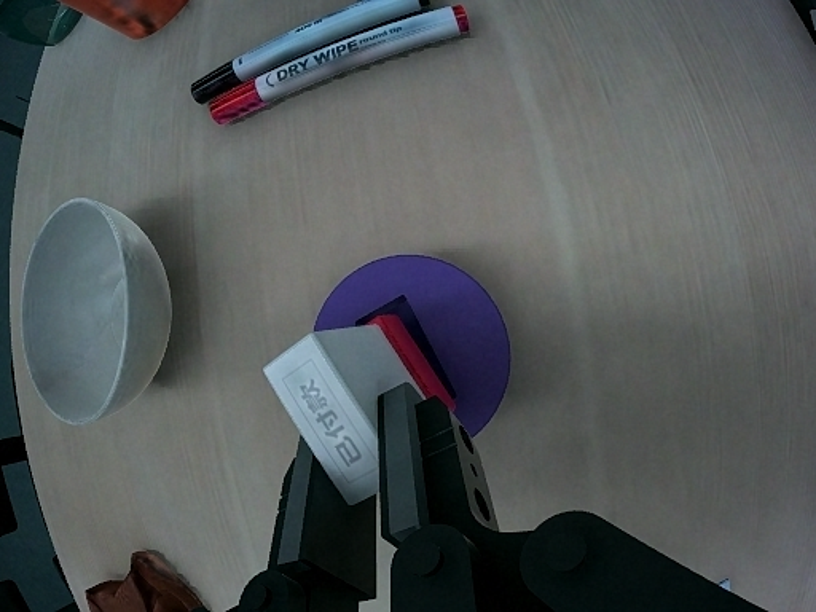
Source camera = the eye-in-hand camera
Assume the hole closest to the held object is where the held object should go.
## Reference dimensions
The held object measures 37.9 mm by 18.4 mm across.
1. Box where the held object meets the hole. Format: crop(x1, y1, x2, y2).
crop(290, 270, 530, 510)
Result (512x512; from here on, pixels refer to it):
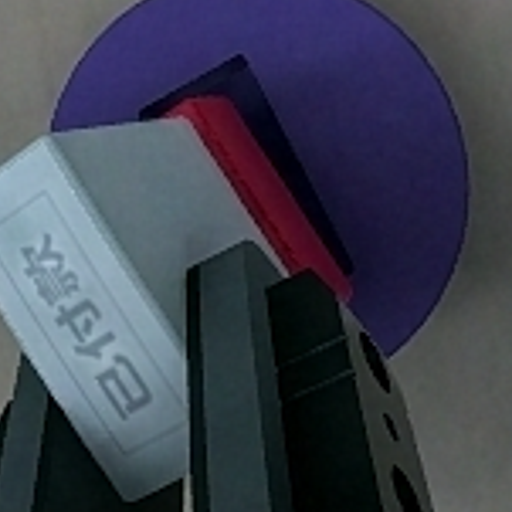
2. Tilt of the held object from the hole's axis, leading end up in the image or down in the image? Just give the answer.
Up
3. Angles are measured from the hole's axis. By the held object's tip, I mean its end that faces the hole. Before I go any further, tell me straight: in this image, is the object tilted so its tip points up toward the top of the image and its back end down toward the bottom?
Yes
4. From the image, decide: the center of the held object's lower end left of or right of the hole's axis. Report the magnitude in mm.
Right, 1 mm
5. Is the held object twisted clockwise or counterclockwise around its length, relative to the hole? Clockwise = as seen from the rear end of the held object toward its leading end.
Counterclockwise
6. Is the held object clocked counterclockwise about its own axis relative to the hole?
Yes
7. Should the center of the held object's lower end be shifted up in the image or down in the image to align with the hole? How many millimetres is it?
Up, 5 mm
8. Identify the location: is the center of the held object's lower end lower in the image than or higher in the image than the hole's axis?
Lower
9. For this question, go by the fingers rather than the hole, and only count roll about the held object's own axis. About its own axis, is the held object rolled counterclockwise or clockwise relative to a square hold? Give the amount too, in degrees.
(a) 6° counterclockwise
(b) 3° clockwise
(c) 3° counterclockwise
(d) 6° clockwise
a
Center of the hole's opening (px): (243, 190)
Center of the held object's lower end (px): (244, 222)
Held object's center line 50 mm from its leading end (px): (141, 290)
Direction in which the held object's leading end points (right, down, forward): [0.22, 0.00, 0.98]
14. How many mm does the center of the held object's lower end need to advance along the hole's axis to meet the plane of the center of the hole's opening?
Can't tell exactly from nearly end-on: roughly 0 to 9 mm. A side view would settle it.
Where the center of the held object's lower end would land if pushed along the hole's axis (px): (248, 219)
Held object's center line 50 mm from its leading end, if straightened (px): (138, 276)
